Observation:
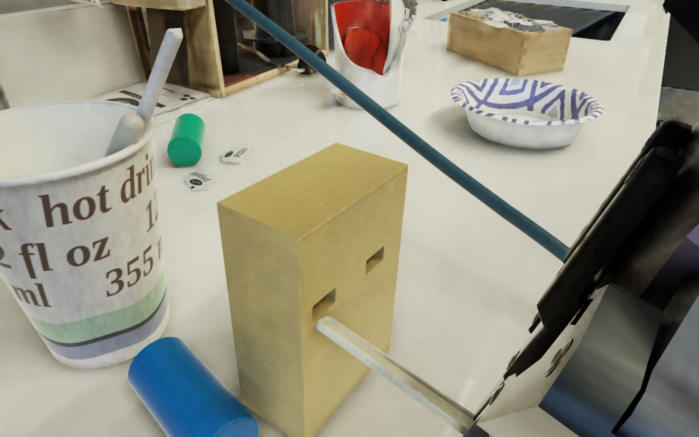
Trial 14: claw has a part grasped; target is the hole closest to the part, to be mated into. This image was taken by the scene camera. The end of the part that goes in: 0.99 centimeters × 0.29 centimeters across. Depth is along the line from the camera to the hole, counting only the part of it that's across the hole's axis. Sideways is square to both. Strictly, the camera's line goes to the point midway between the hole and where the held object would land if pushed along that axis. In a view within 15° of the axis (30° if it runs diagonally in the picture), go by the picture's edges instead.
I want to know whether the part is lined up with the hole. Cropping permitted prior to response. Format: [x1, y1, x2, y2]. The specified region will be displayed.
[260, 260, 380, 380]
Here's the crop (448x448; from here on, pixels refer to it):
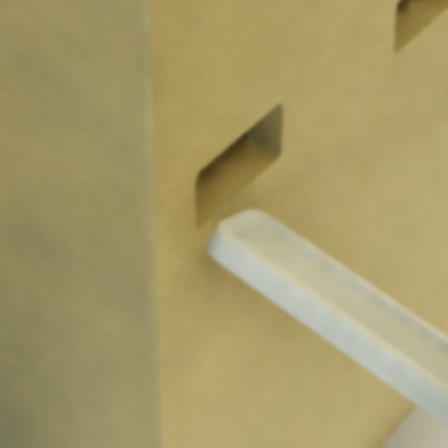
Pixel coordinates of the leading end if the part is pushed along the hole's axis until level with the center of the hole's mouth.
(213, 218)
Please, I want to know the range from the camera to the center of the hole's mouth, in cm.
18.7 cm
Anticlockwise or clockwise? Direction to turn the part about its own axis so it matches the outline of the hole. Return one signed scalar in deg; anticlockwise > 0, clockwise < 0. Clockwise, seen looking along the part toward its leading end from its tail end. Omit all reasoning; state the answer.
25
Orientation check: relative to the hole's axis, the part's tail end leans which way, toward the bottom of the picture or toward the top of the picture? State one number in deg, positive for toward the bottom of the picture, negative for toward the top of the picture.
7
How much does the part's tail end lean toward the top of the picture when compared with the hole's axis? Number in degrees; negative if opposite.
-7
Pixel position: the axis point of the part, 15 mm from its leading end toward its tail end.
(349, 311)
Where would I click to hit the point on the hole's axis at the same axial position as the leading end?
(255, 172)
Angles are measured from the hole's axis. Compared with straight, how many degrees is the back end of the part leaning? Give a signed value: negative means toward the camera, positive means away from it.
+8°
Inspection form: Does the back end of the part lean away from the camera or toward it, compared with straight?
The back end leans 8° away from the camera.
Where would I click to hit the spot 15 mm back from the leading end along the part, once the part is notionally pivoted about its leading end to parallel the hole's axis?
(352, 292)
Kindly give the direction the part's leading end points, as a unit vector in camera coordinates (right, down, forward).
[-0.80, -0.47, 0.37]
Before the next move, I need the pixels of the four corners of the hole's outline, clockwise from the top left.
(195, 175), (282, 100), (281, 155), (196, 231)
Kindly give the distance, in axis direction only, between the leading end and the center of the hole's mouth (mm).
2
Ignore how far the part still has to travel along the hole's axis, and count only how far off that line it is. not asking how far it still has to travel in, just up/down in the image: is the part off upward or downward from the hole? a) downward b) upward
a
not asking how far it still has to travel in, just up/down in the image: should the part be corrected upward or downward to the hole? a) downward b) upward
b
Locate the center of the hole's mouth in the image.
(240, 164)
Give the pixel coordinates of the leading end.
(228, 227)
